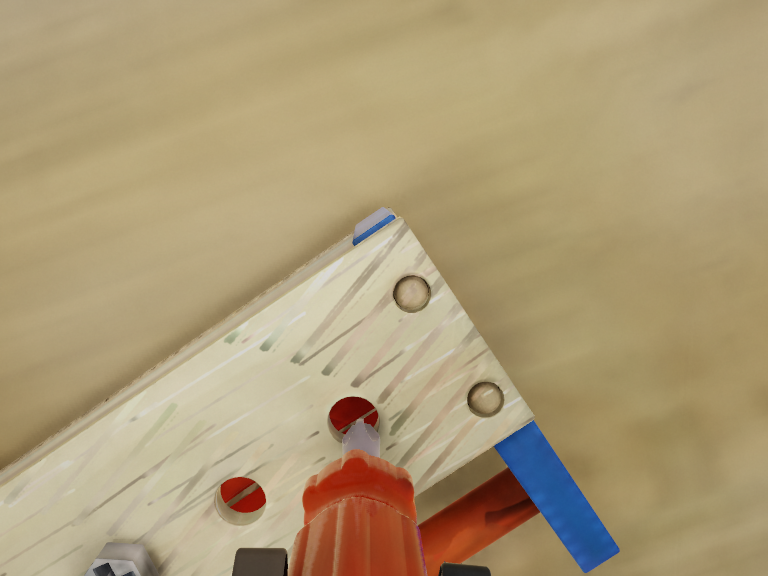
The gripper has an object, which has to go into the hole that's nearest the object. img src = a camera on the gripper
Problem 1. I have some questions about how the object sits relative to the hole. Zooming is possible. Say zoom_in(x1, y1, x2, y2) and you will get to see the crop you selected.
zoom_in(310, 350, 450, 490)
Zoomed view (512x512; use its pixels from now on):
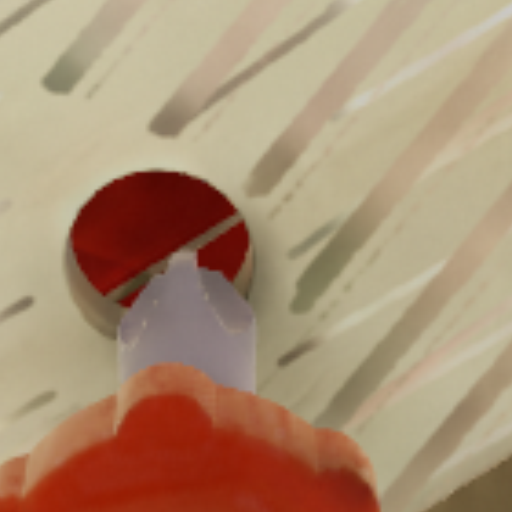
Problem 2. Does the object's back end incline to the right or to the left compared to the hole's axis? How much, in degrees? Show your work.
Leading end at [187, 280]
30 mm back along its center line: [187, 416]
If it were straight, that would be at [187, 415]
The difference has a component of 0.4 px to the left
At about 14.73 px/mm, that's 0.4 / 14.73 = 0.0 mm
Its back end leans asin(0.0 / 30) = 0° that way
Answer: 0 degrees
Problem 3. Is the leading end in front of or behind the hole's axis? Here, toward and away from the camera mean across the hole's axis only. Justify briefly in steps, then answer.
Leading end at [187, 280], hole at [158, 261]
Gap along the axis ≈ 0.1 mm
Pushed straight in, it lands at [187, 280]
Its miss has a component of 18.6 px away from the viewer
Scale that way ≈ 12.36 px/mm
Offset = 18.6 / 12.36 = 1.5 mm
Answer: Behind
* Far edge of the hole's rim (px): [157, 352]
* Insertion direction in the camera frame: [-0.03, -0.13, 0.99]
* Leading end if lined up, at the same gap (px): [158, 261]
